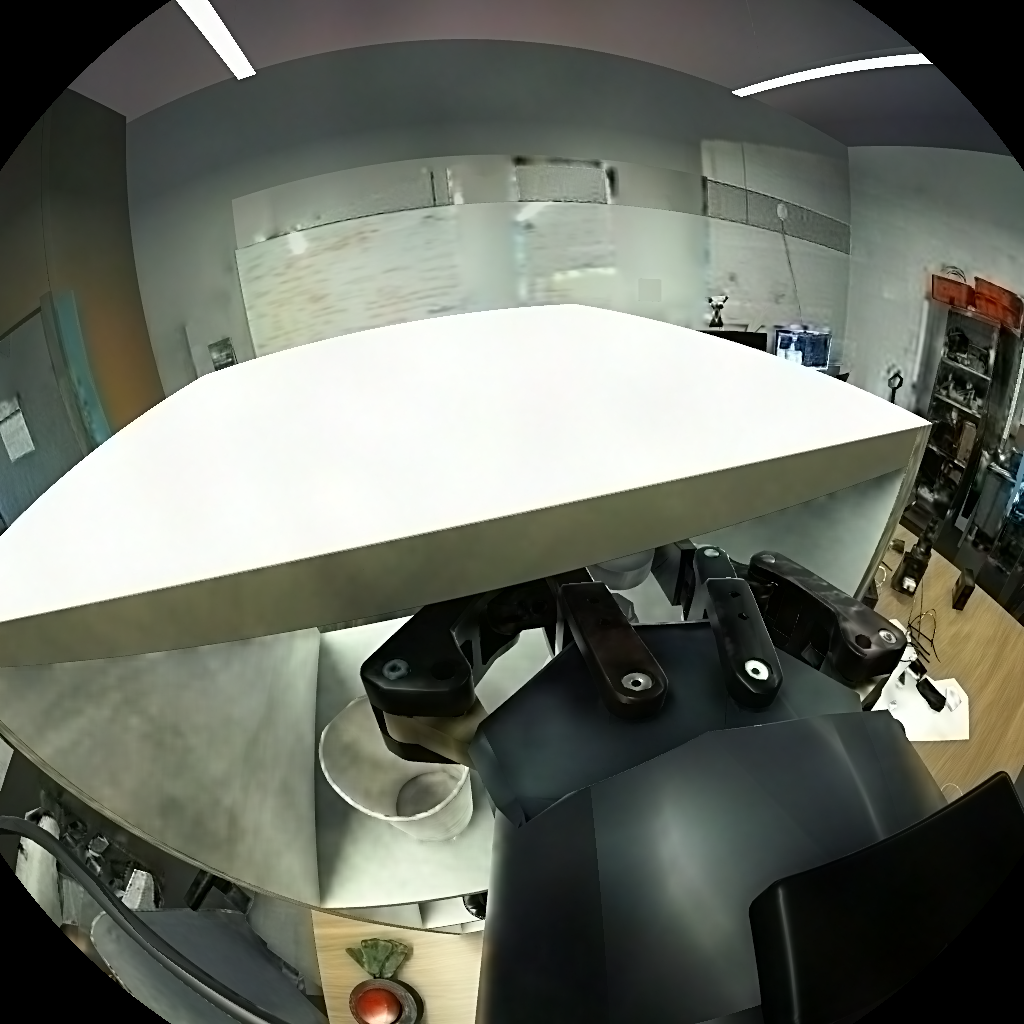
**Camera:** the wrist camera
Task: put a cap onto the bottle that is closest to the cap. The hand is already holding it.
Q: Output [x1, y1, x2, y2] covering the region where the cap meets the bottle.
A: [540, 510, 690, 660]
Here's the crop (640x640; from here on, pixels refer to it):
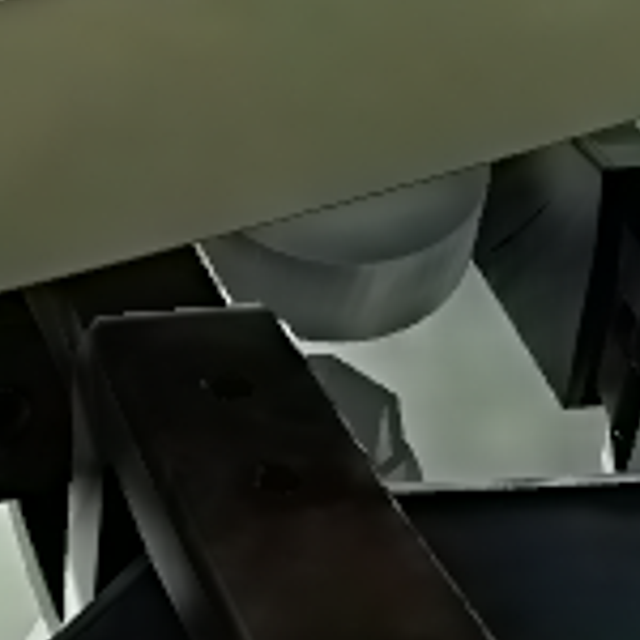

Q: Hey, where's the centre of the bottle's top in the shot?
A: (296, 428)

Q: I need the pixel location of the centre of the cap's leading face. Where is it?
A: (323, 223)

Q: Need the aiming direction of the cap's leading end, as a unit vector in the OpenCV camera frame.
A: [0.07, 0.73, 0.68]

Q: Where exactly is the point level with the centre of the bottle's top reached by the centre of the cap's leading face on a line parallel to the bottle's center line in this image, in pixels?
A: (306, 397)

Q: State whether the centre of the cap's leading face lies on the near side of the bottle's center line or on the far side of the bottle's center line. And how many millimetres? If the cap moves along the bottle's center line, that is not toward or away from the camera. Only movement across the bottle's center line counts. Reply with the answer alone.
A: far side, 4 mm

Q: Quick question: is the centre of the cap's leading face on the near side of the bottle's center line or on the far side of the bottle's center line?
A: far side

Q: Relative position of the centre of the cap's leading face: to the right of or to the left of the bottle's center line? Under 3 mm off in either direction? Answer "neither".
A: neither

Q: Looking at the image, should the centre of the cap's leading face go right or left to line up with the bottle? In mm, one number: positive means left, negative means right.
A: 1

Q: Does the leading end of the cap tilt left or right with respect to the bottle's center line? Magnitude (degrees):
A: left, 3°

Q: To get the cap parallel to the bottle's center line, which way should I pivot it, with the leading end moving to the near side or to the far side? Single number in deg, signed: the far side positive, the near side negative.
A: -10

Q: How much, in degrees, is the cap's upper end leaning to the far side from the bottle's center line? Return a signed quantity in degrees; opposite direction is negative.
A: -10
